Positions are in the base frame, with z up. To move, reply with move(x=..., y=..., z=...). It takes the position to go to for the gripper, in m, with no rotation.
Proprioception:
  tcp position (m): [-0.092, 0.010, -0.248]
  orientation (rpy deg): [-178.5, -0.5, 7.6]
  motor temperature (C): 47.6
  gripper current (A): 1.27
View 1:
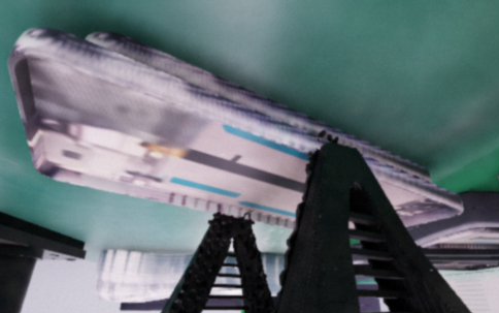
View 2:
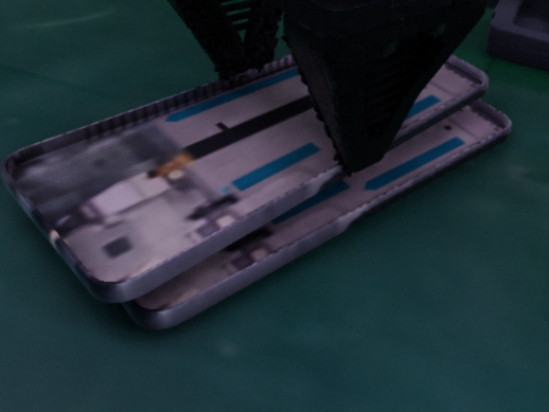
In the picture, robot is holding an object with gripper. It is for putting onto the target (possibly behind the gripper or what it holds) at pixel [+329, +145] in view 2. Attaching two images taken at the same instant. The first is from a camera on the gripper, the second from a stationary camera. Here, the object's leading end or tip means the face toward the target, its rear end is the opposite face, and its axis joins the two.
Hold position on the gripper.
move(x=-0.092, y=0.010, z=-0.248)
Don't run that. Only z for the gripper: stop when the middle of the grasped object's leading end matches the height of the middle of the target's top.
move(x=-0.092, y=0.010, z=-0.256)
